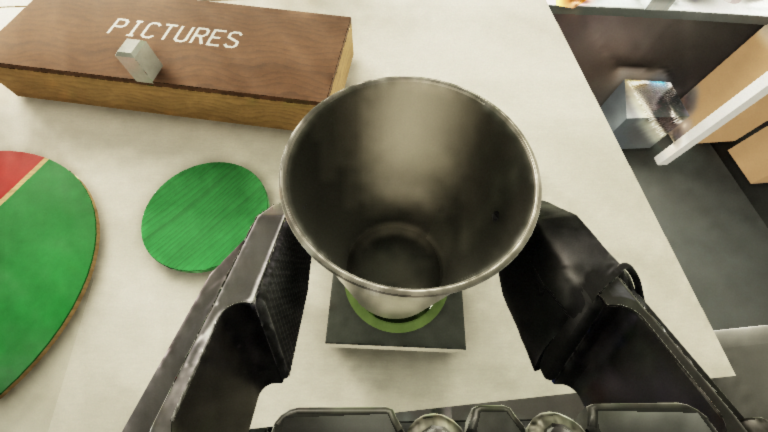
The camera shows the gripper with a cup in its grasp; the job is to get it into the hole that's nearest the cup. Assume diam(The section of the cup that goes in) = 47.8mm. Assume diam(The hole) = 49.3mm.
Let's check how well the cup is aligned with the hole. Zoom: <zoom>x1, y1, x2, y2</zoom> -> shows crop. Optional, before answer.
<zoom>290, 70, 620, 400</zoom>
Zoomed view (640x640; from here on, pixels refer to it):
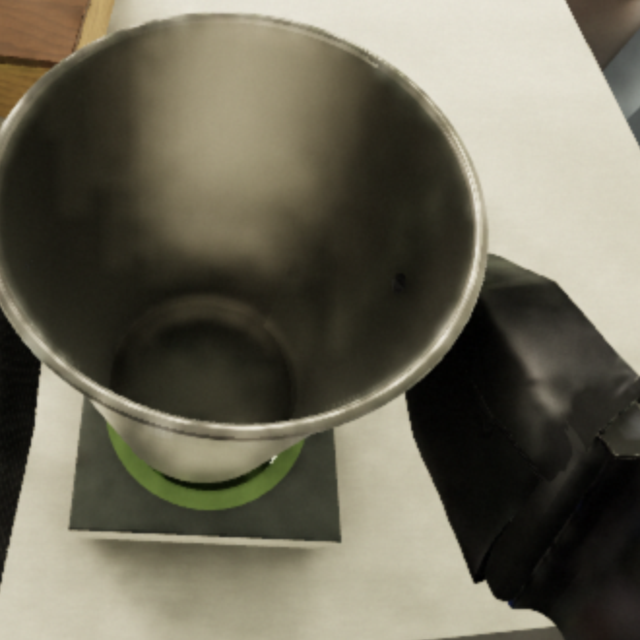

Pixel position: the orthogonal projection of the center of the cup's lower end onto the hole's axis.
(215, 367)

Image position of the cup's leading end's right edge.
(294, 388)

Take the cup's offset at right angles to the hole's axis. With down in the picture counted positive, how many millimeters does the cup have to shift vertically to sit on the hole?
-5 mm

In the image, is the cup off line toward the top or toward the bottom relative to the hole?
Toward the bottom

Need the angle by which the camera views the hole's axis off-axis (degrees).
15.4°

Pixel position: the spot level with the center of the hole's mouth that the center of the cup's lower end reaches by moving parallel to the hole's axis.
(196, 419)

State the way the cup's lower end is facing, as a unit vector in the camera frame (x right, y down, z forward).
[-0.02, 0.45, 0.89]

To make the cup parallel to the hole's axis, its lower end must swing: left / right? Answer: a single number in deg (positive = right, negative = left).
-0.5

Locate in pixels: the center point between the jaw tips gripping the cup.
(213, 264)

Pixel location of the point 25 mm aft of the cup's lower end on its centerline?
(207, 351)

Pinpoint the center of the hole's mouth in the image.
(207, 402)
